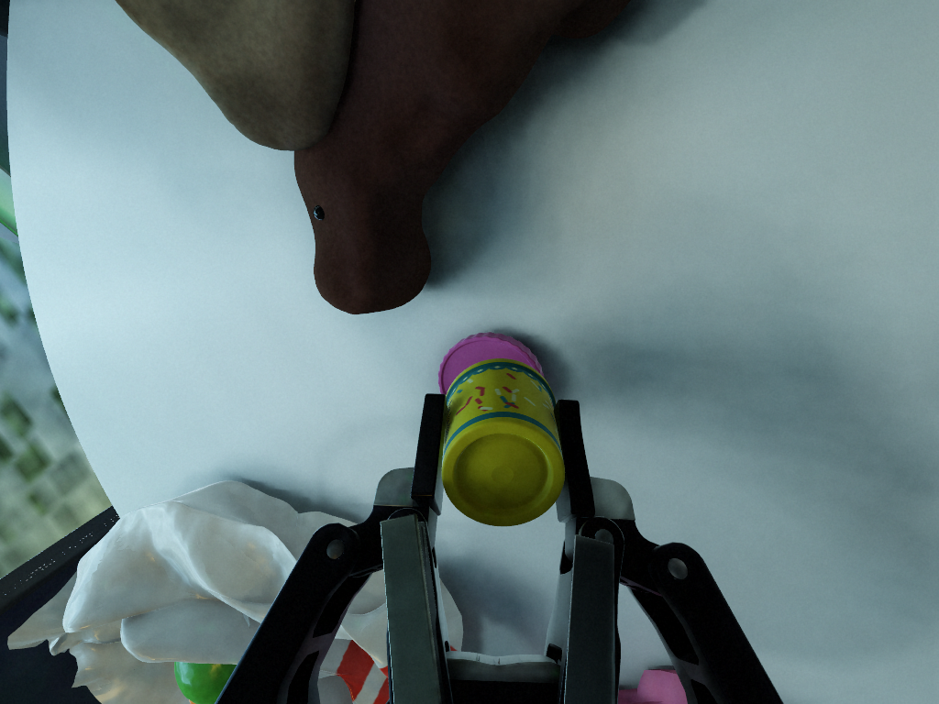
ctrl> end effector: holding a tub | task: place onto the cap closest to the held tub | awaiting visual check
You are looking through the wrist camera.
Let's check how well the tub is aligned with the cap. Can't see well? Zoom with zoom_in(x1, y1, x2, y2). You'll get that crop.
zoom_in(400, 290, 680, 570)
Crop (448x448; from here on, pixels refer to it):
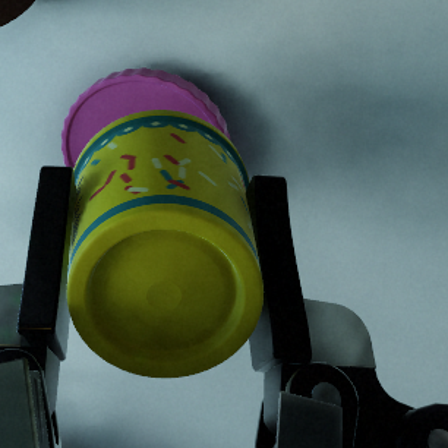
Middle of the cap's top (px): [142, 153]
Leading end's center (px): [158, 192]
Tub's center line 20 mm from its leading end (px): [160, 229]
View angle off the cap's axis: 32°
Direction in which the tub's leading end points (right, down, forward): [0.05, -0.28, 0.96]
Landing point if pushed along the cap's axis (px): [174, 152]
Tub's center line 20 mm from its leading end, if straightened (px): [140, 236]
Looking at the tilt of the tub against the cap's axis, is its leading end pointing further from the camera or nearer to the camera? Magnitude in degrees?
Further, 12°
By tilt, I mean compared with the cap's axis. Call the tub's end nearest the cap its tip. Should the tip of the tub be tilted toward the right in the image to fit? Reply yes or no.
yes
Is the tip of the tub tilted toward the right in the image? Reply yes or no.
no
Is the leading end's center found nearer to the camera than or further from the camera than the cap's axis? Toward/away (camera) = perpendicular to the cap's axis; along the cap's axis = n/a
Nearer
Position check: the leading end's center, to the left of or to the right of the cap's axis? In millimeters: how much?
Right, 8.7 mm
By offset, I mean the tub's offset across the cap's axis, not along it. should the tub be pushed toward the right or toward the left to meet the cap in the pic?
toward the left
